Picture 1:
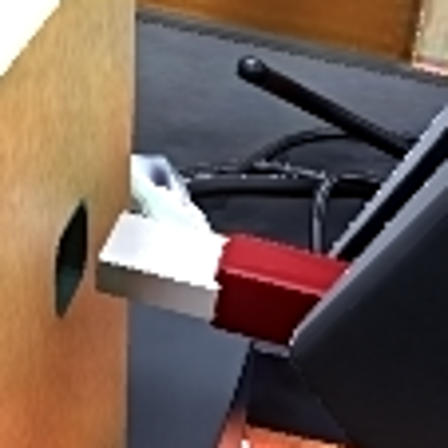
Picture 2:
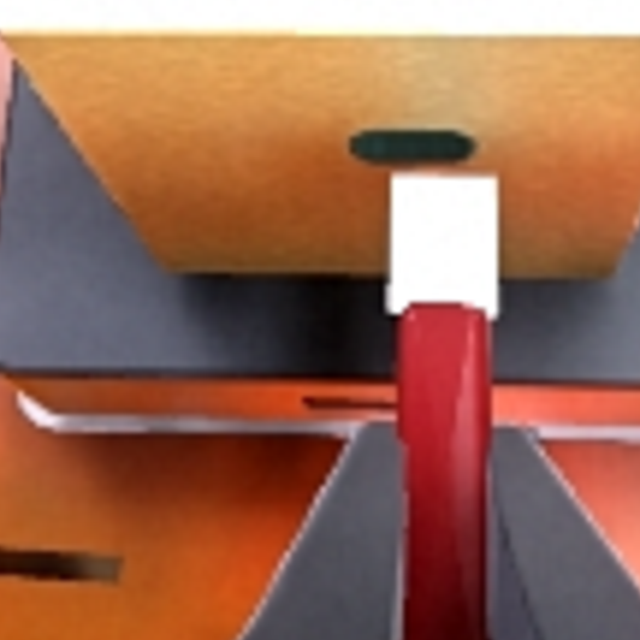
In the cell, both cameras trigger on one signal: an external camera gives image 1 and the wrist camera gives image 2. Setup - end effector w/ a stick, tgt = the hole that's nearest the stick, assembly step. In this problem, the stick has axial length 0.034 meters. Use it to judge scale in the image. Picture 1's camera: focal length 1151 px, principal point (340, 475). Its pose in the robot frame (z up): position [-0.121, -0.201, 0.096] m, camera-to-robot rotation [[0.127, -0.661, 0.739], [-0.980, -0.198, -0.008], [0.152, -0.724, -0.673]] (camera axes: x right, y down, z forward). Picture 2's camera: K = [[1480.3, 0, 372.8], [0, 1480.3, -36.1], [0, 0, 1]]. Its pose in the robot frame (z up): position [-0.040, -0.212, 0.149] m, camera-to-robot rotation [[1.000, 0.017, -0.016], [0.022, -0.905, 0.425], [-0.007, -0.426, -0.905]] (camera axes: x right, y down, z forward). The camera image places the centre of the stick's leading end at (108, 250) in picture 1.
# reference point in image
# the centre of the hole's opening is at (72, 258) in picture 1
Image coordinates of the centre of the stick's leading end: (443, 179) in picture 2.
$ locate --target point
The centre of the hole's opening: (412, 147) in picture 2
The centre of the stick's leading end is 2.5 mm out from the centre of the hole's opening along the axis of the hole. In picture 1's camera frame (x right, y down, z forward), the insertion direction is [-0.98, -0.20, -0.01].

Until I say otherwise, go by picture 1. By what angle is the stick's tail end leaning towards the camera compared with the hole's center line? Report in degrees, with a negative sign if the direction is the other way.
-2
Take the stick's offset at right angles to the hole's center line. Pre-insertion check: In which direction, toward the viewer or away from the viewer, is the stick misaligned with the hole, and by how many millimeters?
Away from the viewer, 2.0 mm
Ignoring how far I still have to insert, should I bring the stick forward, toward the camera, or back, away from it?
I should bring it forward.
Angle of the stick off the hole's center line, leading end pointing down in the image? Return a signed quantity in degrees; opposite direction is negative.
-3
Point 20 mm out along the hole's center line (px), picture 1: (300, 304)
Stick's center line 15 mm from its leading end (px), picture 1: (274, 293)
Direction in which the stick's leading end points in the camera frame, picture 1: [-0.97, -0.24, -0.05]
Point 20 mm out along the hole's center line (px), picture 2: (409, 416)
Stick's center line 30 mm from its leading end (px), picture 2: (442, 608)
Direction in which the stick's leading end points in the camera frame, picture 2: [0.02, -0.93, 0.37]
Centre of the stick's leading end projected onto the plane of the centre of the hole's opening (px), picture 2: (443, 148)
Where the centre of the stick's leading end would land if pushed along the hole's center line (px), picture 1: (80, 244)
